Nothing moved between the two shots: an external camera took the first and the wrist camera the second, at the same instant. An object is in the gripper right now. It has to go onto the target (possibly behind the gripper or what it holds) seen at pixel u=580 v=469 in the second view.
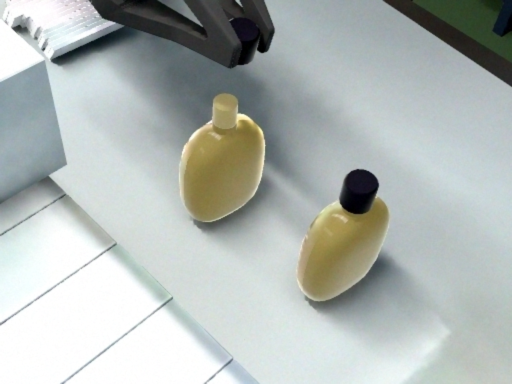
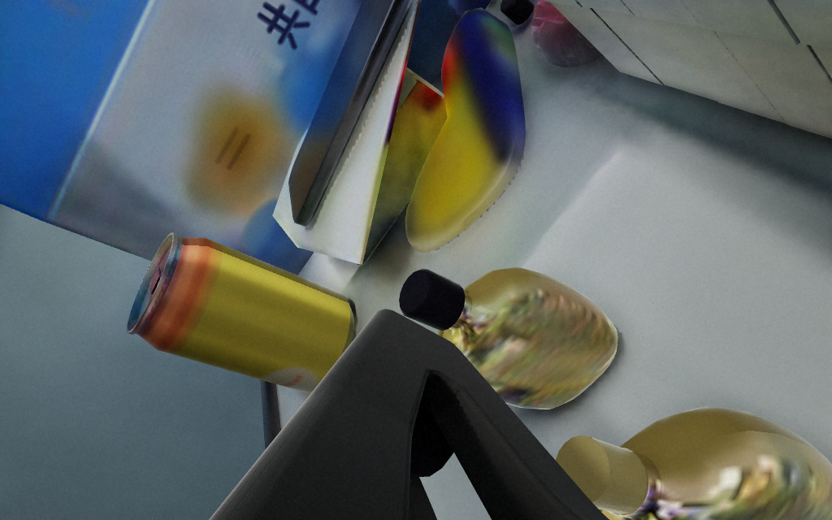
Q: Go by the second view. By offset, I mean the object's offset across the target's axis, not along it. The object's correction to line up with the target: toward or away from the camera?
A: Toward
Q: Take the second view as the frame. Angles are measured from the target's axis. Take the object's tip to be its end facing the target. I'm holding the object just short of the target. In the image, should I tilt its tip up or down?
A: Up
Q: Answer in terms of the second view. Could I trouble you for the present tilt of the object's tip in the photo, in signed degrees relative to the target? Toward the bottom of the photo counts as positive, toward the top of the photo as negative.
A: +6°
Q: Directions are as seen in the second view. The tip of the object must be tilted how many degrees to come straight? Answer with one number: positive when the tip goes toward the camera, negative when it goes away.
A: -8°
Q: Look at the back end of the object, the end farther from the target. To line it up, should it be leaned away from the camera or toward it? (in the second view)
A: Toward it
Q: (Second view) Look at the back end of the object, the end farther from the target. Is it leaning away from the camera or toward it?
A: Away
